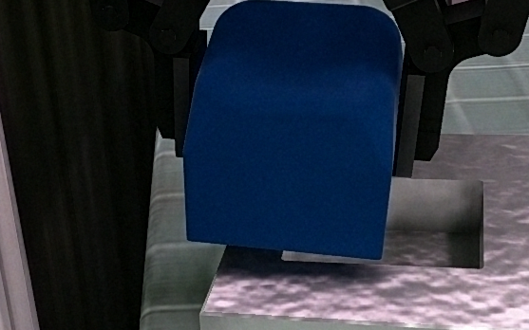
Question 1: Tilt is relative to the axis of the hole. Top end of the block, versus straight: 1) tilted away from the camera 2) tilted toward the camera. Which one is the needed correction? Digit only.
1
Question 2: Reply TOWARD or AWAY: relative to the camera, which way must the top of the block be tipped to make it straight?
AWAY
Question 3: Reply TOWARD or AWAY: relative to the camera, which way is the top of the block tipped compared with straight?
TOWARD
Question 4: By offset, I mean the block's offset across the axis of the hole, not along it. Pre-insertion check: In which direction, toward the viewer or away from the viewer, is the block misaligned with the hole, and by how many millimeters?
Toward the viewer, 11.3 mm
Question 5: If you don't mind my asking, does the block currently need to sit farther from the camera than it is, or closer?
farther
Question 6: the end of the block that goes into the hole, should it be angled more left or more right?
right
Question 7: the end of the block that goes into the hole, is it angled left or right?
left
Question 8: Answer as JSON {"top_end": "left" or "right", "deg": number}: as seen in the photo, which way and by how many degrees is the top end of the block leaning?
{"top_end": "right", "deg": 4}
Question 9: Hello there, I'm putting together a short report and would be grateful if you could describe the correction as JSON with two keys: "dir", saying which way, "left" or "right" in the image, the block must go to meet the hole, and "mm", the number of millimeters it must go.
{"dir": "right", "mm": 31.9}
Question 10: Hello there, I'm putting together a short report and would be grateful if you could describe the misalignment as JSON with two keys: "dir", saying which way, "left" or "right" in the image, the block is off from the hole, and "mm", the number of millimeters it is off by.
{"dir": "left", "mm": 31.9}
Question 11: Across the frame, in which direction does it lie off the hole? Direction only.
left
